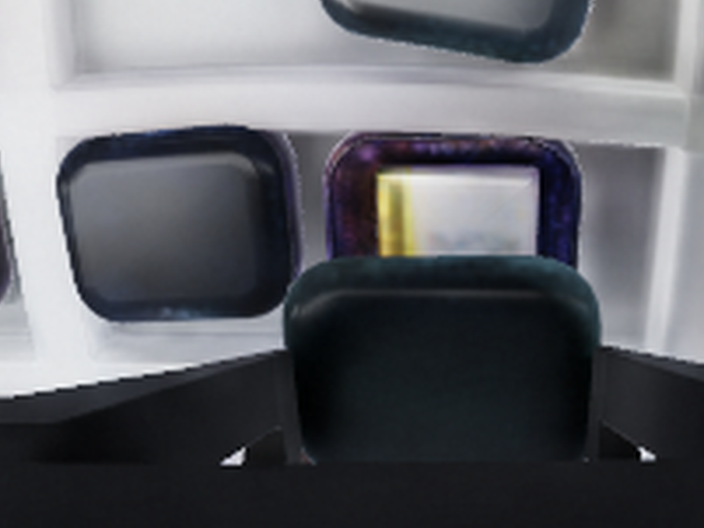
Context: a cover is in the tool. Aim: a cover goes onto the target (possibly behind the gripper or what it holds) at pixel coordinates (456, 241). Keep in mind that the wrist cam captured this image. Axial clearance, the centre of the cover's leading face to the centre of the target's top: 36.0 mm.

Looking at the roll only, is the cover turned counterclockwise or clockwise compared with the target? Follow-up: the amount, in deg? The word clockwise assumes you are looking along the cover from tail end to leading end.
Counterclockwise, 2 degrees

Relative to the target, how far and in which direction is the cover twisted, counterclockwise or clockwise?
It's twisted 2° counterclockwise.

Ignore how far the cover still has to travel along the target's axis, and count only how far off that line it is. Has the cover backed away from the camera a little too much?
Yes

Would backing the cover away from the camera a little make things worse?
Yes
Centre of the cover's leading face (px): (442, 377)
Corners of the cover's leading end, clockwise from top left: (273, 258), (605, 255), (591, 483), (304, 481)
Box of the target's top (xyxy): [374, 169, 540, 310]
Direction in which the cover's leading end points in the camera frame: [0.04, -0.52, 0.85]
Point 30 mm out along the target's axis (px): (450, 308)
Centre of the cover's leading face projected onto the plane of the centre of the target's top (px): (450, 284)
